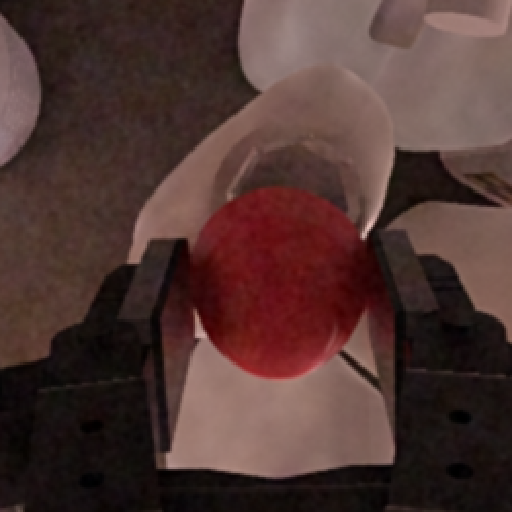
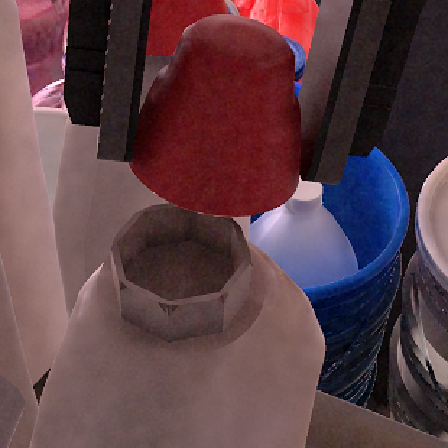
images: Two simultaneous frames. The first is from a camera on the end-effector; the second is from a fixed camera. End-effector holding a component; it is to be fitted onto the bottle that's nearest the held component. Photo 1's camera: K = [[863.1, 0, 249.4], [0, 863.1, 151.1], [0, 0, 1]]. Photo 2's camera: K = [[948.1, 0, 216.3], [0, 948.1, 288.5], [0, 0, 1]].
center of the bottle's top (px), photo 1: [300, 202]
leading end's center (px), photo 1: [279, 276]
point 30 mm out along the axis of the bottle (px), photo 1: [332, 207]
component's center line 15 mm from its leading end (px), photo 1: [278, 298]
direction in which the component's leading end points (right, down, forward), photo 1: [0.04, -0.12, 0.99]
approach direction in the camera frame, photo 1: [-0.12, 0.03, 0.99]
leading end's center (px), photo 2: [212, 164]
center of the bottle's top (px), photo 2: [180, 250]
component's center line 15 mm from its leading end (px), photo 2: [226, 100]
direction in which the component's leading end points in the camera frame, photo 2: [-0.18, 0.73, 0.66]
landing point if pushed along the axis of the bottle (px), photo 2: [211, 201]
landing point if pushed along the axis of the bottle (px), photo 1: [271, 270]
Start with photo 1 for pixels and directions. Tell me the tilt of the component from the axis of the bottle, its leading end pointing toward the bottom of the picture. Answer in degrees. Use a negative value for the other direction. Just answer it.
-8
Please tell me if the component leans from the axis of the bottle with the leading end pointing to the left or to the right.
right
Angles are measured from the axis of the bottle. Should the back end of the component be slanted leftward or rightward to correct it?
It should be slanted rightward.
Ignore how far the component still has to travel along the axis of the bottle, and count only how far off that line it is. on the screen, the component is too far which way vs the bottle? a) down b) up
a
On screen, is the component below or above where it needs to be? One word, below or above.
below
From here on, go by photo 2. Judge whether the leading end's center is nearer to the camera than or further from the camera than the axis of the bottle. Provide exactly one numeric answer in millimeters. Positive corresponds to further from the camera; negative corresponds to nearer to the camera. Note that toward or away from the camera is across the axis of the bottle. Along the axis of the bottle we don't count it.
13.8
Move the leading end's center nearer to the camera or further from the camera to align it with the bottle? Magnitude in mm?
13.8 mm nearer
